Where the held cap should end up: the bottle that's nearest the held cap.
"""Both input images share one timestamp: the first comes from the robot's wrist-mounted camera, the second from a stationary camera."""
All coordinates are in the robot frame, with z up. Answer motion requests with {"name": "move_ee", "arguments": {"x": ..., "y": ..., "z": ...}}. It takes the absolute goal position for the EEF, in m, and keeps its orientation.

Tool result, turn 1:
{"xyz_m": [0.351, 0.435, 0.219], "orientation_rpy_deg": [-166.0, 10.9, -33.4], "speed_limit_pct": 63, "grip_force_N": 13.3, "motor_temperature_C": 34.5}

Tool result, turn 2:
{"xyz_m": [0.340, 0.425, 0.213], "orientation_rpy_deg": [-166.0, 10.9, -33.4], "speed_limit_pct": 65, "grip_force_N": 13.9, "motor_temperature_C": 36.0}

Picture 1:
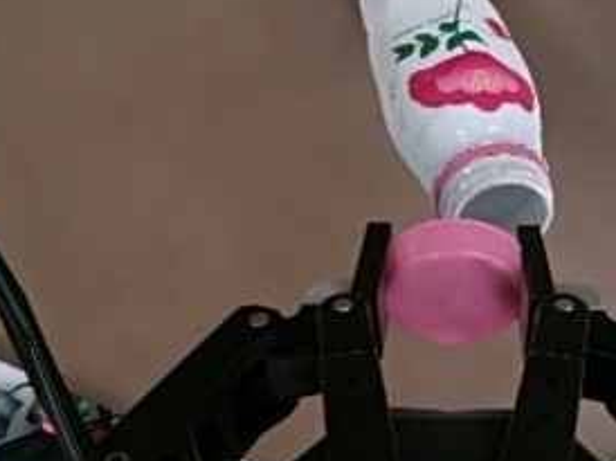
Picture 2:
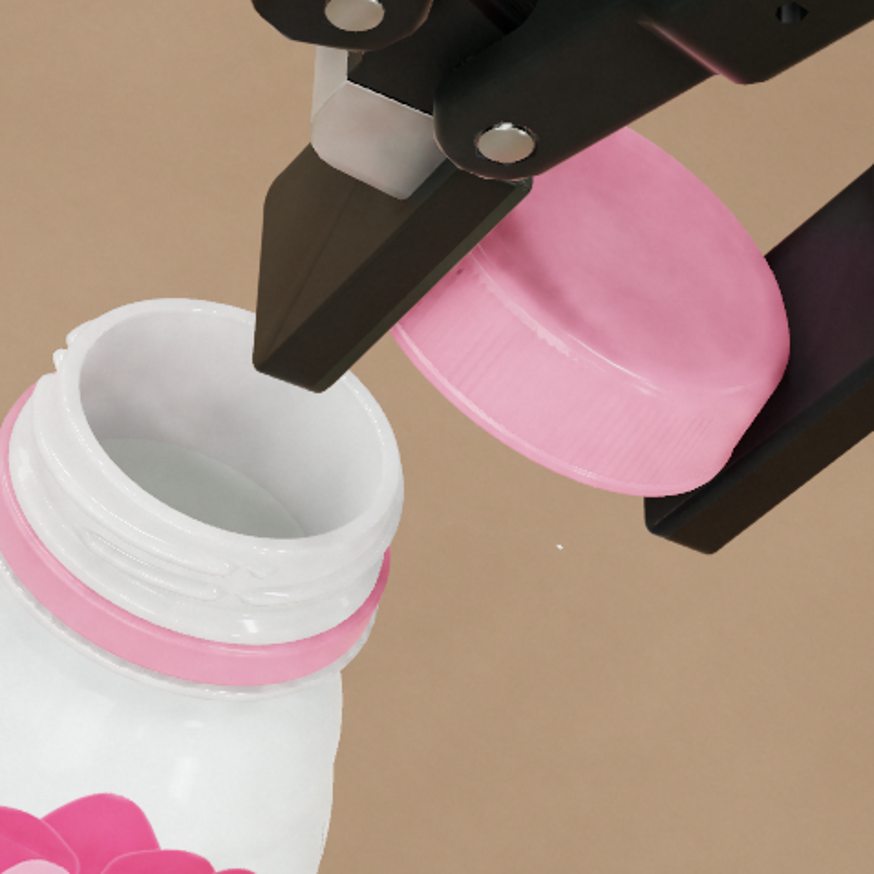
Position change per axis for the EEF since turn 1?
[-0.011, -0.010, -0.006]

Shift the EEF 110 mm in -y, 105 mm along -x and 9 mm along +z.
{"name": "move_ee", "arguments": {"x": 0.235, "y": 0.315, "z": 0.222}}
